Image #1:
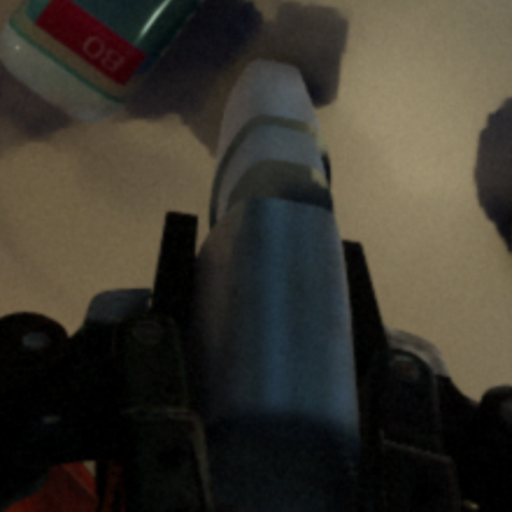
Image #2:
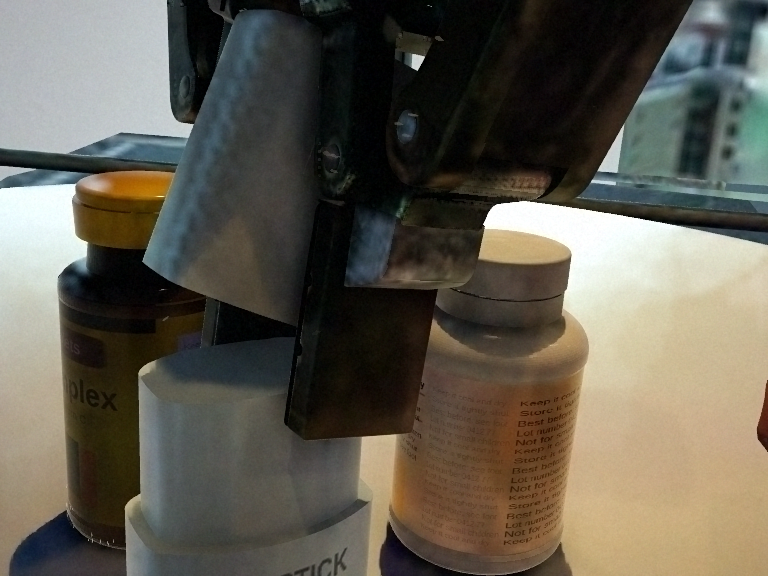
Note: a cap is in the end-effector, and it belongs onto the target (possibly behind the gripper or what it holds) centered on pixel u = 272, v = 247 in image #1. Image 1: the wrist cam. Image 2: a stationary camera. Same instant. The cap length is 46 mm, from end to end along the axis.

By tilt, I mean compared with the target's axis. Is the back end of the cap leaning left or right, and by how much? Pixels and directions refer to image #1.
Left, 3°
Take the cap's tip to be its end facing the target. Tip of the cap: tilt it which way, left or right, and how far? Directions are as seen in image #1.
3° to the left
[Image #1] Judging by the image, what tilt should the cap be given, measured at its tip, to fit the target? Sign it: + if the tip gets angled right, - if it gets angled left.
-3°
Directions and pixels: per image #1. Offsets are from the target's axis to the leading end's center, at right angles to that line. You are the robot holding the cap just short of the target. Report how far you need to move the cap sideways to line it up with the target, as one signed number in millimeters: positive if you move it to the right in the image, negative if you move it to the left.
+2 mm
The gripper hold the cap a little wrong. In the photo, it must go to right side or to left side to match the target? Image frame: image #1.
Right side
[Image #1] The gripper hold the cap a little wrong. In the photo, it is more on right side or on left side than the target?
Left side
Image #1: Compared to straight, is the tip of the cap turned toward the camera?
Yes
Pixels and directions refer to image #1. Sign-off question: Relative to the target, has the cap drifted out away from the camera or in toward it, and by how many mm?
Out away from the camera, 1 mm
